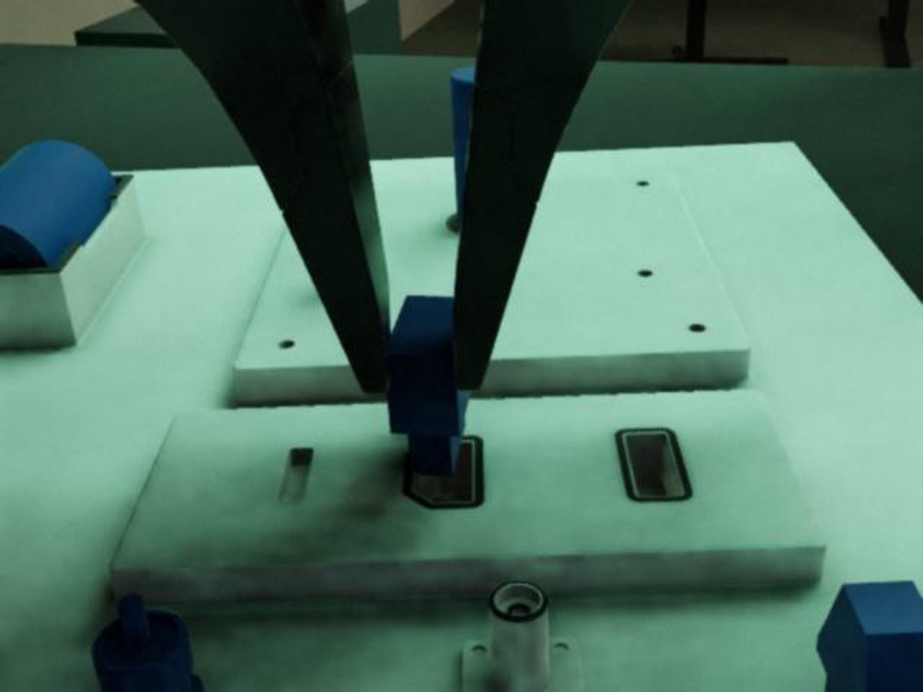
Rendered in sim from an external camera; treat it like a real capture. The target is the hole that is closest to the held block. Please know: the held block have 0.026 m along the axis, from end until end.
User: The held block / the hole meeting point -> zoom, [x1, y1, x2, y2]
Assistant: [270, 250, 570, 550]
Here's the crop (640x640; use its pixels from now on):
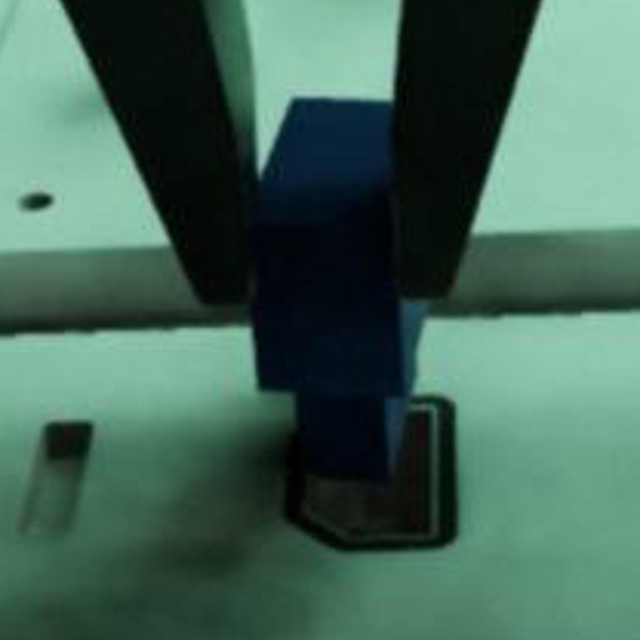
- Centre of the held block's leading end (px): (358, 423)
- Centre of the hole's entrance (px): (371, 470)
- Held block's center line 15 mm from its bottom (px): (349, 276)
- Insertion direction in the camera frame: [0.05, 0.88, 0.47]
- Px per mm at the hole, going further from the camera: 6.7
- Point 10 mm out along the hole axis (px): (364, 370)
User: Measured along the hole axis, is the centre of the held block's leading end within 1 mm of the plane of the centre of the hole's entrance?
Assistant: Yes
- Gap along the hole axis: 0.8 mm
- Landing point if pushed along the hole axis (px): (359, 431)
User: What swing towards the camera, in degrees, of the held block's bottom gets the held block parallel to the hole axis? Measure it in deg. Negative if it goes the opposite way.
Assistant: 2
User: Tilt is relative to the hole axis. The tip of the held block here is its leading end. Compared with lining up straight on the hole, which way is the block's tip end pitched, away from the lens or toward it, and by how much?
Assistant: Away from the lens, 2°
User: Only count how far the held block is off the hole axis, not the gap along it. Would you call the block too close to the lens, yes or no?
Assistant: No
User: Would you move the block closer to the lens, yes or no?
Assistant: Yes
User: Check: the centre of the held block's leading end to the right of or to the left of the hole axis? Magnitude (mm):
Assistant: 0.8 mm left
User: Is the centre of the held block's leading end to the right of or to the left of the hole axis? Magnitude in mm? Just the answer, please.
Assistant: 0.8 mm left
